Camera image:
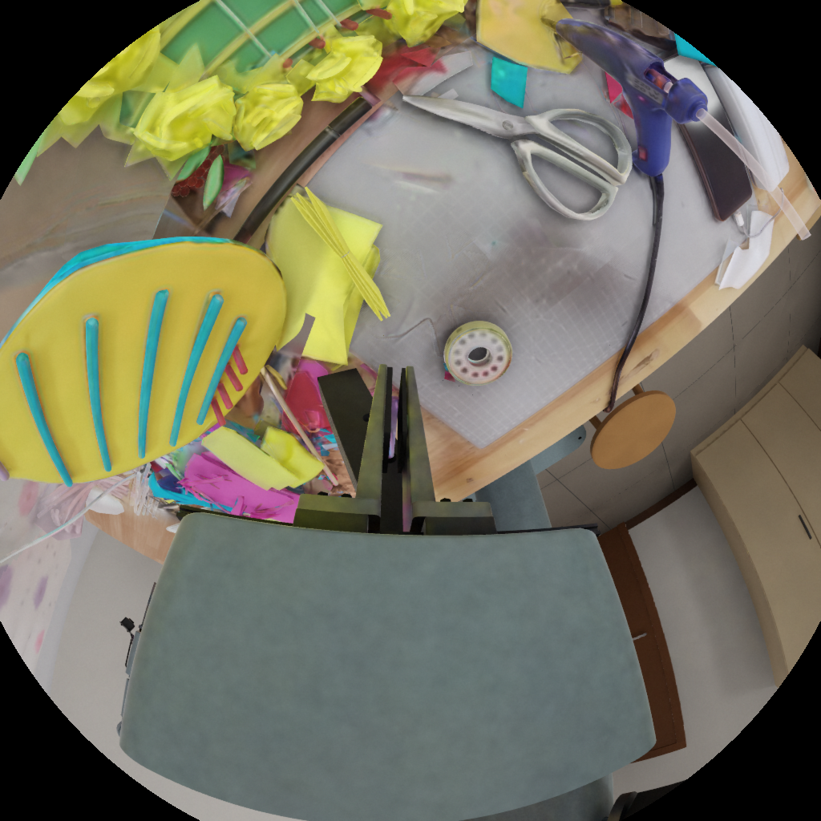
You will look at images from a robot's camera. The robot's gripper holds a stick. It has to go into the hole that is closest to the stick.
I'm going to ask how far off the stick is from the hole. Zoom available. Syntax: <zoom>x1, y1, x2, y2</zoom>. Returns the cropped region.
<zoom>330, 400, 430, 500</zoom>
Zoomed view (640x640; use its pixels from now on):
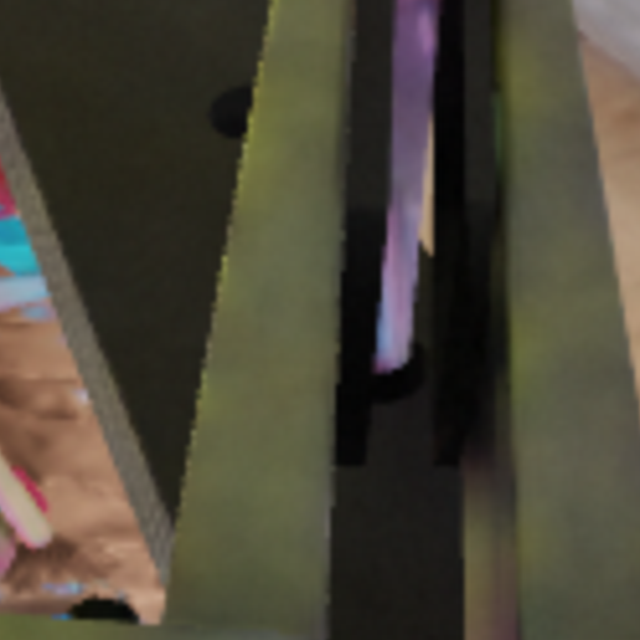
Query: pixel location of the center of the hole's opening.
x=383, y=367
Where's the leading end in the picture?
x=378, y=356
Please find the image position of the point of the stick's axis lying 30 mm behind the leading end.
x=401, y=87
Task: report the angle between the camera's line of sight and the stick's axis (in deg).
55 degrees
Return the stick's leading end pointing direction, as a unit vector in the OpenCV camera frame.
[-0.10, 0.89, 0.45]
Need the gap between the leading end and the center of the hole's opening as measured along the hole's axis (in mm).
3 mm
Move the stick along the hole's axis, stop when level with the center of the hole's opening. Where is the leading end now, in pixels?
x=379, y=379
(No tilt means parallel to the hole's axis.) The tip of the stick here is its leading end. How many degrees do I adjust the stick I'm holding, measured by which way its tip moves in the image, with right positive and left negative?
5°
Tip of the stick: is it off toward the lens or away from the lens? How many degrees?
Toward the lens, 14°
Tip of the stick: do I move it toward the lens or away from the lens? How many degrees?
Away from the lens, 14°
